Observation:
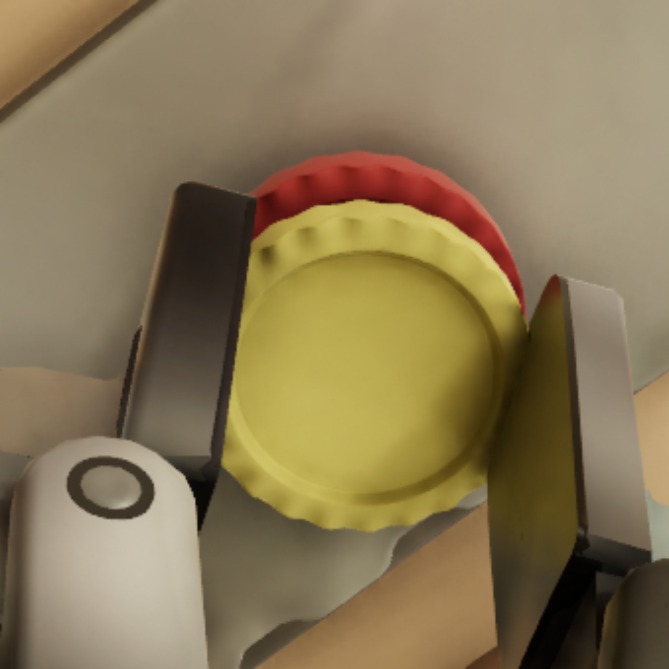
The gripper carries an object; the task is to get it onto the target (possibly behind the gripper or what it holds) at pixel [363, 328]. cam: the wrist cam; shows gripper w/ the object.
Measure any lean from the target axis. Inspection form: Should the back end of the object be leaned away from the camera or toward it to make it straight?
The back end should be leaned 1.6° toward the camera.
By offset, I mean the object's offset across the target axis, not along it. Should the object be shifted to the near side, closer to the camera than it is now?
Yes
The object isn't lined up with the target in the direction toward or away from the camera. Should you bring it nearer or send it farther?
Nearer
